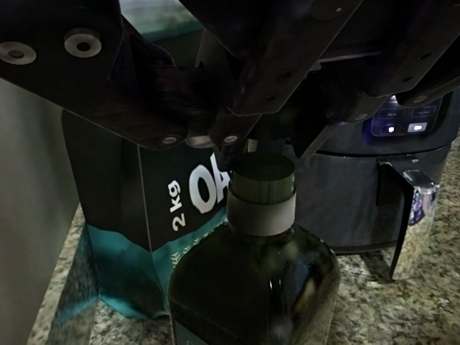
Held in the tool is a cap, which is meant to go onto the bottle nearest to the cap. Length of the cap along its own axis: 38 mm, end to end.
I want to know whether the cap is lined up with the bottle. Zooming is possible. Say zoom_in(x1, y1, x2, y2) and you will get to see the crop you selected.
zoom_in(190, 80, 320, 210)
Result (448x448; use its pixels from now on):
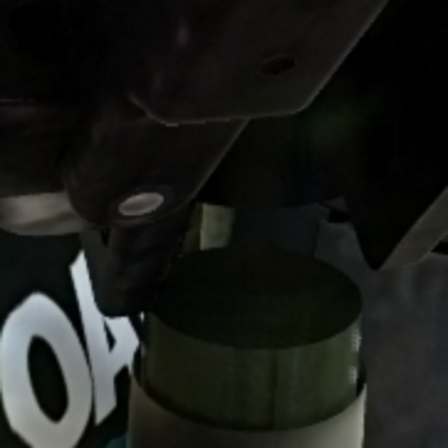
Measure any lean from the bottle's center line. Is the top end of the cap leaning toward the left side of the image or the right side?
Left side
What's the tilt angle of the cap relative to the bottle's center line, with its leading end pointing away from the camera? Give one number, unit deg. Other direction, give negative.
4
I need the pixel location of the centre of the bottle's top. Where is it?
[252, 293]
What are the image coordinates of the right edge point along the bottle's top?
[364, 300]
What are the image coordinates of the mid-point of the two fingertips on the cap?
[242, 225]
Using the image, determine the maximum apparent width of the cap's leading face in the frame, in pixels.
264
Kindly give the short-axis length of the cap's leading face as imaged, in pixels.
113
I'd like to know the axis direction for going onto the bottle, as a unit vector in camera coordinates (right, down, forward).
[-0.01, 0.87, 0.50]
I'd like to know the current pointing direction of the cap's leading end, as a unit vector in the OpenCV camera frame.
[0.06, 0.83, 0.55]
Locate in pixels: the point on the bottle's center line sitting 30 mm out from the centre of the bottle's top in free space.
[267, 59]
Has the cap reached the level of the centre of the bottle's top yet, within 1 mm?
no
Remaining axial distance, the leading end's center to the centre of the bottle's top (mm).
19.6 mm
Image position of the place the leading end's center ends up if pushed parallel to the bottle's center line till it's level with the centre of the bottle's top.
[254, 294]
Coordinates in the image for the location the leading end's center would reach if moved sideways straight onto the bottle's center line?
[261, 146]
